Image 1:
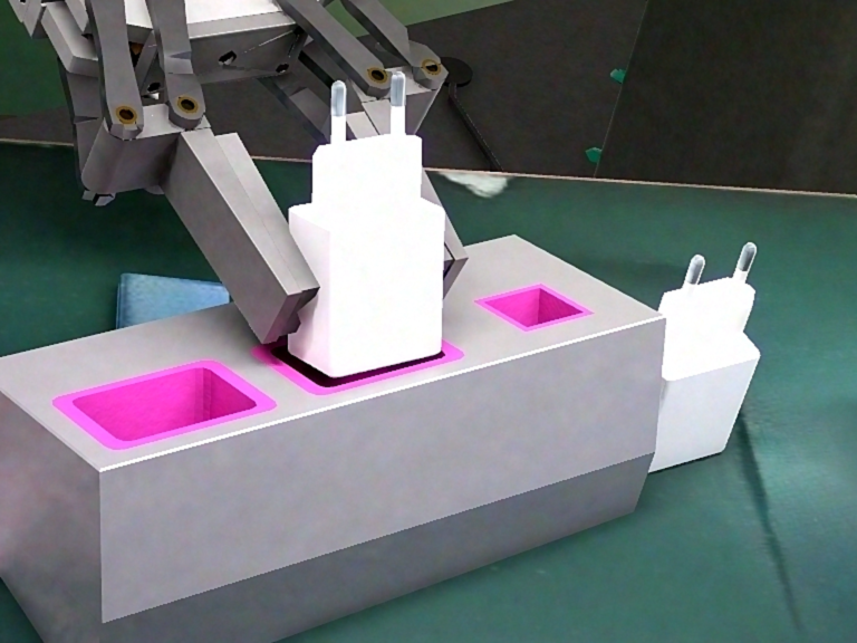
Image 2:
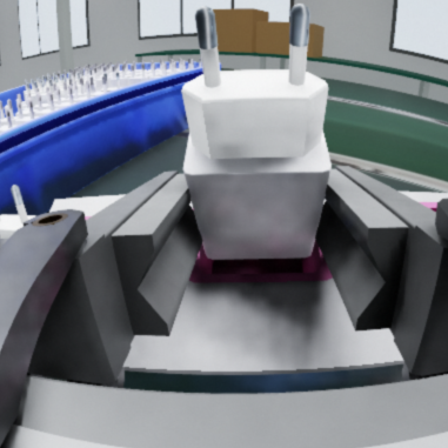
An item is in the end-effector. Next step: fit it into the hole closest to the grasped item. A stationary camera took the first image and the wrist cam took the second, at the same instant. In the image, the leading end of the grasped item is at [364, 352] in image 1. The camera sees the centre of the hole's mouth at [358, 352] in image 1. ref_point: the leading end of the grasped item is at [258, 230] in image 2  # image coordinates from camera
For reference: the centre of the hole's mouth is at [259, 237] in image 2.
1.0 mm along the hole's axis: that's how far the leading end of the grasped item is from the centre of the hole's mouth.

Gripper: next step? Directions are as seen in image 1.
Tilt the item's back end 3.4° toward the camera, pivoting on its leading end. Shift the item 2 mm left and 2 mm away from the camera. Then guide it straight in.

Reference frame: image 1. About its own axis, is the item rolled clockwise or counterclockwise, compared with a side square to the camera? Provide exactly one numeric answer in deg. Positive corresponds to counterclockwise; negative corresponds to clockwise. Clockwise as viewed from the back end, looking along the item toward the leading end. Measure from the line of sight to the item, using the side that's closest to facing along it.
34.0
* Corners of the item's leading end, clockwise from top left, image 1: [284, 351], [394, 327], [444, 353], [332, 380]
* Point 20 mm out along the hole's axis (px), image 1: [359, 287]
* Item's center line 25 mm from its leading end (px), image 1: [365, 268]
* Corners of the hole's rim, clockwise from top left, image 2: [203, 208], [312, 206], [322, 272], [198, 274]
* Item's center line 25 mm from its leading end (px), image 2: [257, 183]
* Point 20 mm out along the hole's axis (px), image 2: [260, 200]
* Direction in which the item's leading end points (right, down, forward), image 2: [0.05, 0.54, 0.84]
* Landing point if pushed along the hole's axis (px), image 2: [258, 232]
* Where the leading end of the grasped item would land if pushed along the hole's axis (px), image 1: [364, 356]
